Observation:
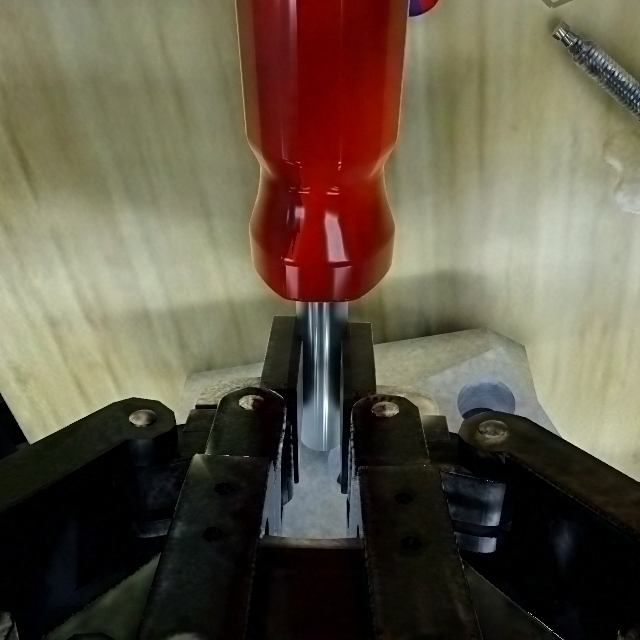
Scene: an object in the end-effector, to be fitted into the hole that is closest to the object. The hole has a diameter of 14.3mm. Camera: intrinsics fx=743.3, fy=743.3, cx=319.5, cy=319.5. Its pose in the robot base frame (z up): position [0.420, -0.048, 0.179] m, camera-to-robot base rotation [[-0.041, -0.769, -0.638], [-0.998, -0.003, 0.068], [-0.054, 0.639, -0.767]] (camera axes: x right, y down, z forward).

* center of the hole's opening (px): [356, 460]
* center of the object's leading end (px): [321, 435]
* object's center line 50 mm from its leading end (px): [322, 269]
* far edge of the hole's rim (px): [348, 435]
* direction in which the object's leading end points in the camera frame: [0.00, 0.78, 0.62]
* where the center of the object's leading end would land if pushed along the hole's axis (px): [323, 439]
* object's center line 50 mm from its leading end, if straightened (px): [287, 332]
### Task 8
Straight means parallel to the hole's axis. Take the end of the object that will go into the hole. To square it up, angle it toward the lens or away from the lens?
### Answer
Away from the lens
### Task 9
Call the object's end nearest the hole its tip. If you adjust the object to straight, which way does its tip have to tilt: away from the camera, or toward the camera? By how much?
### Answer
Away from the camera, 17 degrees
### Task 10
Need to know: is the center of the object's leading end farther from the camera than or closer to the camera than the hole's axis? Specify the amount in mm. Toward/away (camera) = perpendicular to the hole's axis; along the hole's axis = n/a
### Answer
farther, 7.9 mm
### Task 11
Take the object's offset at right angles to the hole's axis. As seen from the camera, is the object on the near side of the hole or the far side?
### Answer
far
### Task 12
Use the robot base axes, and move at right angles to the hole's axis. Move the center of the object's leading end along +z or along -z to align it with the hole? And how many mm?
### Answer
+z, 5.6 mm
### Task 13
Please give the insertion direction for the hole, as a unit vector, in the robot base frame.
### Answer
[-0.95, -0.08, -0.31]
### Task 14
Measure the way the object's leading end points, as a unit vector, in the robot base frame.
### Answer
[-1.00, 0.04, 0.02]
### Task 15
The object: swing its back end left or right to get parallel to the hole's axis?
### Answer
left
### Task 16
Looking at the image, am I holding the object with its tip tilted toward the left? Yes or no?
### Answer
Yes
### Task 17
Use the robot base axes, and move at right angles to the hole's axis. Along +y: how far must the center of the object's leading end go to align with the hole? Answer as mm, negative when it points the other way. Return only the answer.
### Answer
-8.4
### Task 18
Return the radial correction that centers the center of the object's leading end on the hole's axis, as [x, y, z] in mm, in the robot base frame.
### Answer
[-1.2, -8.4, 5.6]
